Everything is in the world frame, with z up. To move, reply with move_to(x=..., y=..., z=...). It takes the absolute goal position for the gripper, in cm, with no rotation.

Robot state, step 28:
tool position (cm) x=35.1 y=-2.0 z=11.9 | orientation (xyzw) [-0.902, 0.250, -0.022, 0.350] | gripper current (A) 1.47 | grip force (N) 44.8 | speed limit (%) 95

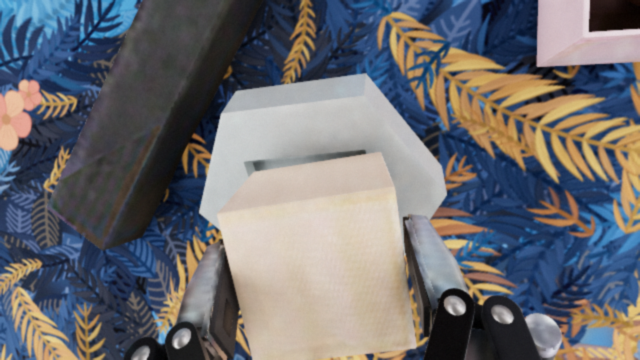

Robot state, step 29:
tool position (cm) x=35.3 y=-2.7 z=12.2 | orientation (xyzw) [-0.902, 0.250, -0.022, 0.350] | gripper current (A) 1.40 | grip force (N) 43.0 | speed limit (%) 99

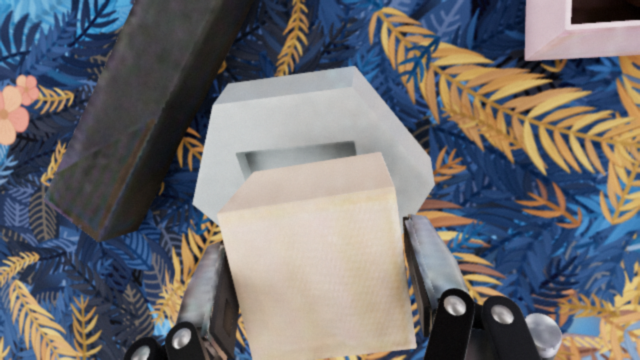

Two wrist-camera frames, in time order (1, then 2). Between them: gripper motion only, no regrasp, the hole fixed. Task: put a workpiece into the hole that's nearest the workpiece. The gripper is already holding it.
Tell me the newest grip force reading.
43.0 N
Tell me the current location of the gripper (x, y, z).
x=35.3 y=-2.7 z=12.2
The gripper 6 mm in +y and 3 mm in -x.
move_to(x=35.0, y=-2.1, z=12.2)
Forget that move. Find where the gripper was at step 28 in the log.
x=35.1 y=-2.0 z=11.9
